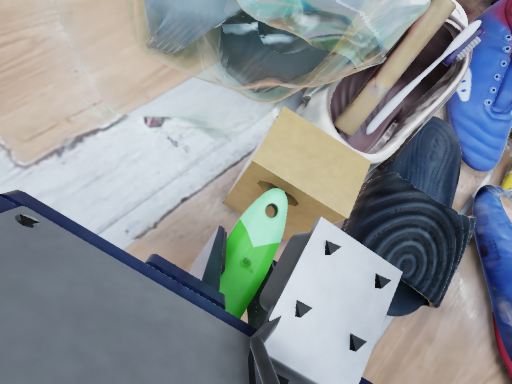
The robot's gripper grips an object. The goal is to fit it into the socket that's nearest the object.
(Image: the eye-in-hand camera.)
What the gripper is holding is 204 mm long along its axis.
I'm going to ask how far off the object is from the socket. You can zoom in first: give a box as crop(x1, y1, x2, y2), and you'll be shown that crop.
crop(170, 110, 370, 310)
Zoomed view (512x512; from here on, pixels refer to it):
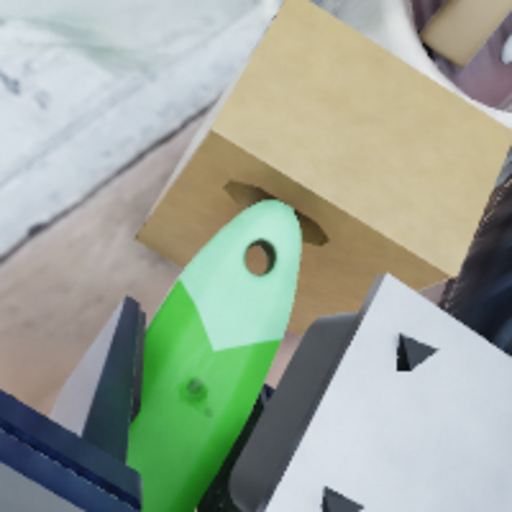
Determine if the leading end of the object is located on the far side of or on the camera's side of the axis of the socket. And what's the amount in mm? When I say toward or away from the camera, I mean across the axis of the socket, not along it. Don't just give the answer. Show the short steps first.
Leading end at x=282, y=205, socket at x=276, y=214
Gap along the axis ≈ 4.8 mm
Pushed straight in, it lands at x=291, y=188
Its miss has a component of 29.3 px towards the camera
Scale that way ≈ 1.7 px/mm
Offset = 29.3 / 1.7 = 17.2 mm
=> Camera's side, 17.2 mm
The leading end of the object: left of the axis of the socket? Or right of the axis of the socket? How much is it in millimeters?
Right, 0.4 mm
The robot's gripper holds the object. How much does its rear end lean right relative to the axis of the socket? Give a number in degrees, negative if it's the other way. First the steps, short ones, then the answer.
Leading end at x=282, y=205
50 mm back along its center line: x=182, y=399
If it were straight, that would be at x=182, y=398
The difference has a component of 0.2 px right
At about 4.78 px/mm, that's 0.2 / 4.78 = 0.0 mm
Its rear end leans asin(0.0 / 50) = 0° that way
=> 0
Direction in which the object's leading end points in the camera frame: [0.45, -0.82, 0.37]
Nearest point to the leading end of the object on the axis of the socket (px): x=268, y=229
